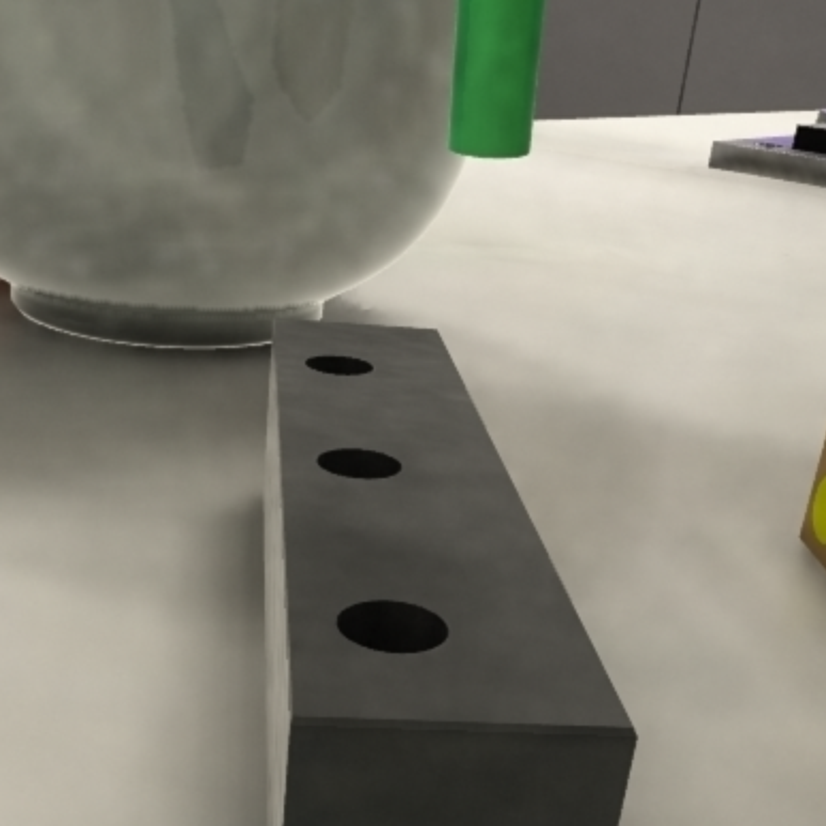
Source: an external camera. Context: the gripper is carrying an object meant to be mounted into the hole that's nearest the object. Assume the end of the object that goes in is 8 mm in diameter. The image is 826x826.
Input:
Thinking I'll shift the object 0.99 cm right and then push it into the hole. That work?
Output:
Not yet. That move goes the wrong way. Swing the object's top 3 degrees right and 5 degrees away from the camera, pivoting on its bottom. Move the object 0.99 cm left. Then guide it straight in.
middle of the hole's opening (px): (359, 463)
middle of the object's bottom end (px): (488, 149)
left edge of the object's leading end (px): (447, 147)
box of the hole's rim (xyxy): [316, 448, 402, 479]
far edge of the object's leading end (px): (488, 140)
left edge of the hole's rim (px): (316, 458)
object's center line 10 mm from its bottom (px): (498, 38)
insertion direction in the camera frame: [-0.09, 0.89, 0.45]
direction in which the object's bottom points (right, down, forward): [-0.04, 0.85, 0.53]
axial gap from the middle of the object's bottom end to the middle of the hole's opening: 3.39 cm
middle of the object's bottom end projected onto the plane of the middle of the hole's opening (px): (448, 473)
